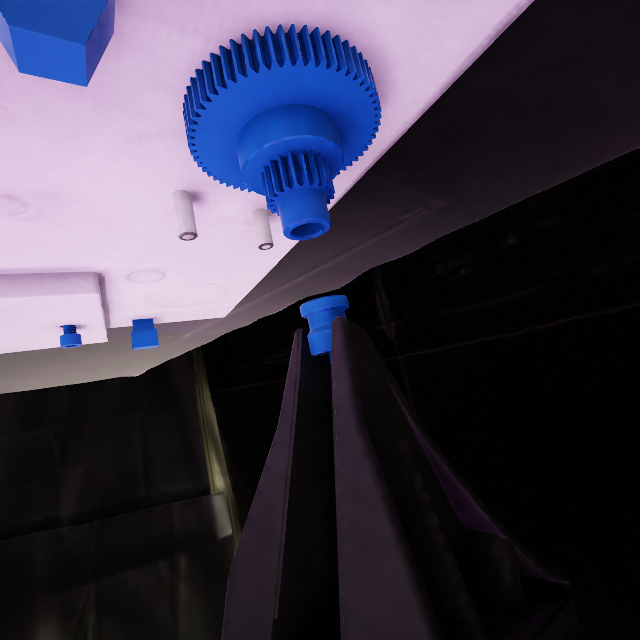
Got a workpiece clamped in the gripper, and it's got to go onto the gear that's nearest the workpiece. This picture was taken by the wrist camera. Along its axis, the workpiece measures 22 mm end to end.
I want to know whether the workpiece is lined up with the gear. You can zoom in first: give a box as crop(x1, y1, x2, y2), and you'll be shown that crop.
crop(210, 160, 390, 340)
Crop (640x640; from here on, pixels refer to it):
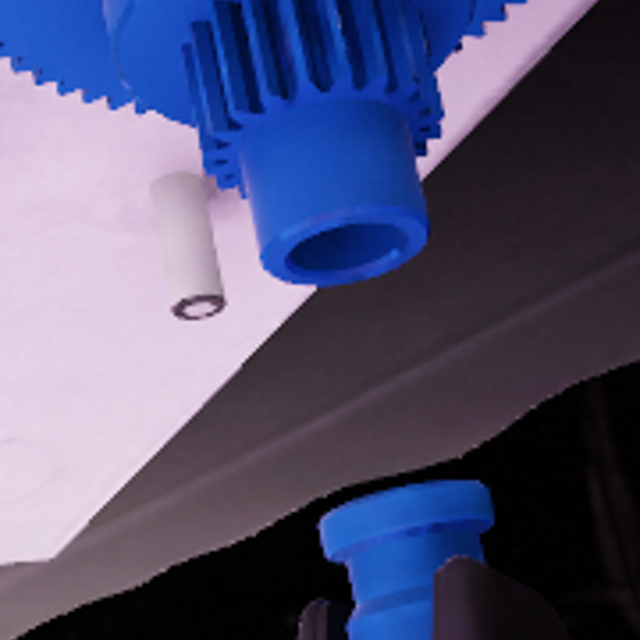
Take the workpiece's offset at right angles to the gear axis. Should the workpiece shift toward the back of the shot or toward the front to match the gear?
Toward the back
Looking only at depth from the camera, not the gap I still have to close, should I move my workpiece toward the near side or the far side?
Toward the far side.
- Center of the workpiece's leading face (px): [403, 503]
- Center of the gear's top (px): [347, 252]
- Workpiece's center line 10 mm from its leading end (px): [428, 620]
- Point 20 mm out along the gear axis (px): [393, 469]
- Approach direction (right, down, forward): [-0.20, -0.97, 0.16]
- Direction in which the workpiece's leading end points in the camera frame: [-0.21, -0.97, 0.14]
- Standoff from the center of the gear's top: 23.4 mm
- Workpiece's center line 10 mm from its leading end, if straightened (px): [427, 619]
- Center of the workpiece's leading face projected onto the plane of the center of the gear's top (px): [348, 243]
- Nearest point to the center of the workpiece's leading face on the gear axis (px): [401, 508]
